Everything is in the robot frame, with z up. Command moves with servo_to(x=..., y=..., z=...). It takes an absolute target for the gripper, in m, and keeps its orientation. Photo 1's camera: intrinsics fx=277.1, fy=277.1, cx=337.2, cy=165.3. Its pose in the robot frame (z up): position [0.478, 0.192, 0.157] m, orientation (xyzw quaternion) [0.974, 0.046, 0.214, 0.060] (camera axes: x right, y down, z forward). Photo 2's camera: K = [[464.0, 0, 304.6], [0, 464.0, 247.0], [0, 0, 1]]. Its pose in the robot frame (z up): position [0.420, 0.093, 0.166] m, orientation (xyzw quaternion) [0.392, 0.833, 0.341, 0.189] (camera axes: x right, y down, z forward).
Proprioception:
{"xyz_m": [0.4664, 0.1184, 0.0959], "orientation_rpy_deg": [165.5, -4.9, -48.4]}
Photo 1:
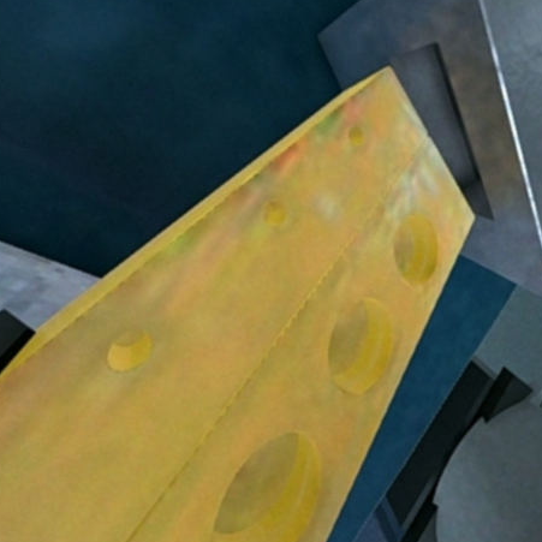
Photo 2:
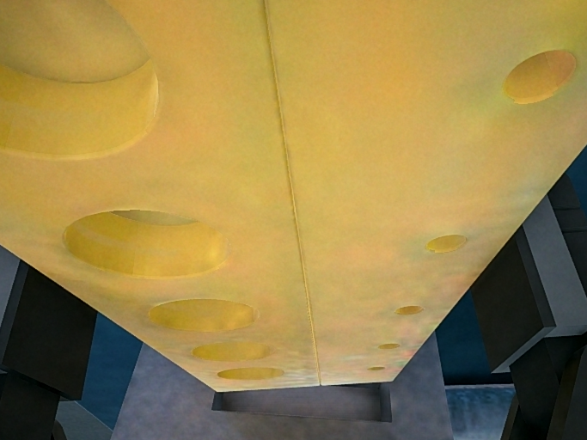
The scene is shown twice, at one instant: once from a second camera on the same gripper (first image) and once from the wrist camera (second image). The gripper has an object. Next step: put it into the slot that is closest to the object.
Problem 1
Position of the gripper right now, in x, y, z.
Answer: [0.4664, 0.1184, 0.0959]
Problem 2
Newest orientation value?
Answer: [165.5, -4.9, -48.4]
